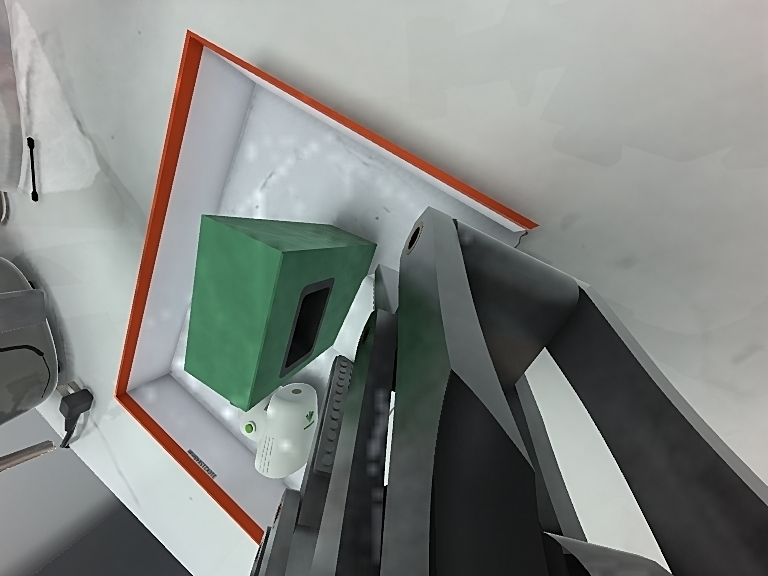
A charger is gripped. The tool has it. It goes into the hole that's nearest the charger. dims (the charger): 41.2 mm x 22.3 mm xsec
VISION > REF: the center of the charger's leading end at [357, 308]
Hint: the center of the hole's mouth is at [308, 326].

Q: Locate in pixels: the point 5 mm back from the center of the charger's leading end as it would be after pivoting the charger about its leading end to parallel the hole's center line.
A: [365, 312]
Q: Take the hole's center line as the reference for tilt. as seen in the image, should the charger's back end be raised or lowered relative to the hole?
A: it should be raised.
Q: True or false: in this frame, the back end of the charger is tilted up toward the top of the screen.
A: False
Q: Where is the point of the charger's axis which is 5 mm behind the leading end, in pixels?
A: [365, 313]
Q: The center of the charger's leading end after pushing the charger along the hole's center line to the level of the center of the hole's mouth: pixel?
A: [324, 292]
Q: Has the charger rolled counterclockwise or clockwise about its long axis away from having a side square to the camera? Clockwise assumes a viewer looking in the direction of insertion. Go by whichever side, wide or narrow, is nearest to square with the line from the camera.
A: counterclockwise
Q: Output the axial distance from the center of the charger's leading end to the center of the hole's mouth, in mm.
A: 19.8 mm
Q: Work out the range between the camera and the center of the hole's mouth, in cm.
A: 13.7 cm
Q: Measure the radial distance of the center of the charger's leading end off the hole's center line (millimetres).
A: 19.5 mm
